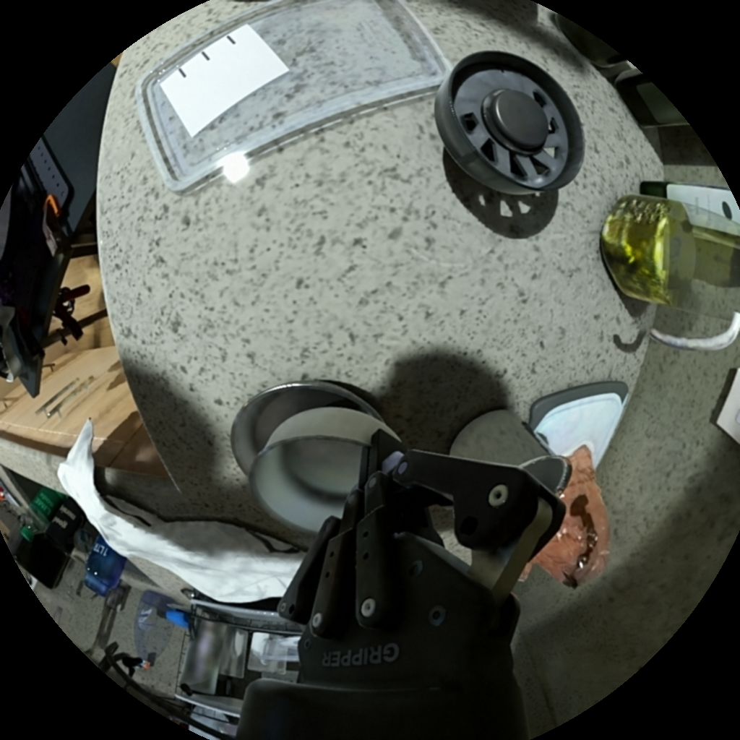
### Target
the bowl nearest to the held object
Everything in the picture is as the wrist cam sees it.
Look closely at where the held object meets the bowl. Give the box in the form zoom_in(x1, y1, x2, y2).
zoom_in(180, 210, 570, 600)
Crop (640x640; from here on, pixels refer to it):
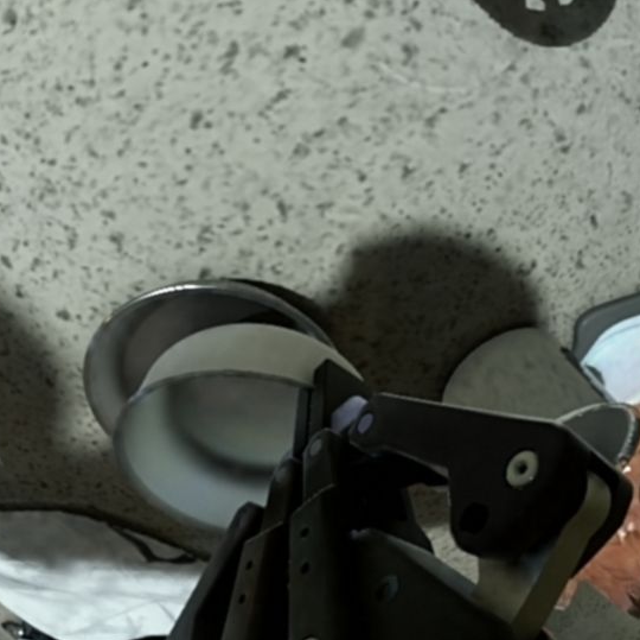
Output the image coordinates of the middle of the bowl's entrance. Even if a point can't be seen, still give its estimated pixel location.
(212, 404)
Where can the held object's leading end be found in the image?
(260, 404)
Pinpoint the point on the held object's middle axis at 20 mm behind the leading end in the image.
(255, 437)
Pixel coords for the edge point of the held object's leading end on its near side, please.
(267, 323)
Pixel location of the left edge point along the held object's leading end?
(163, 389)
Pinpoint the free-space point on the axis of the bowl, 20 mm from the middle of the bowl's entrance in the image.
(209, 433)
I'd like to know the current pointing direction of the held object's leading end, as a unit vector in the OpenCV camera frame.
[0.02, -0.45, 0.89]
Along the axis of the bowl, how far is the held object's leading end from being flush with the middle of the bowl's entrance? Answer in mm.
12.1 mm
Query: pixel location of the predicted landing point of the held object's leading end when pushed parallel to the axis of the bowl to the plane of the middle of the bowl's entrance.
(259, 387)
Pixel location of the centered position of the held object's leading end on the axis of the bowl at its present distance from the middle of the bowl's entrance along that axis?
(211, 421)
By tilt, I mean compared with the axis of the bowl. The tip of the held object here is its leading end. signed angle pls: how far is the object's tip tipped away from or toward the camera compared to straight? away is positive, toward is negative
-2.3°
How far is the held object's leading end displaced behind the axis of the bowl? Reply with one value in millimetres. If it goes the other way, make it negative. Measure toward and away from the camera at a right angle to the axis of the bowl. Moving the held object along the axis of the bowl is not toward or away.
-13.1
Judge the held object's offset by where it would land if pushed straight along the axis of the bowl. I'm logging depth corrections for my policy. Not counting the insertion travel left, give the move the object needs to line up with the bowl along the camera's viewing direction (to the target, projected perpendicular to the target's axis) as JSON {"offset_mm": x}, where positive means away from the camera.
{"offset_mm": 13.1}
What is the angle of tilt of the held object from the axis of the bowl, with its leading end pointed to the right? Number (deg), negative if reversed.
6.7
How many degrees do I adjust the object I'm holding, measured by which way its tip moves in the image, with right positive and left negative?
-6.7°
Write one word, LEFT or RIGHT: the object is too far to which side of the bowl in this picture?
RIGHT
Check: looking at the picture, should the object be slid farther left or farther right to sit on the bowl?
Farther left
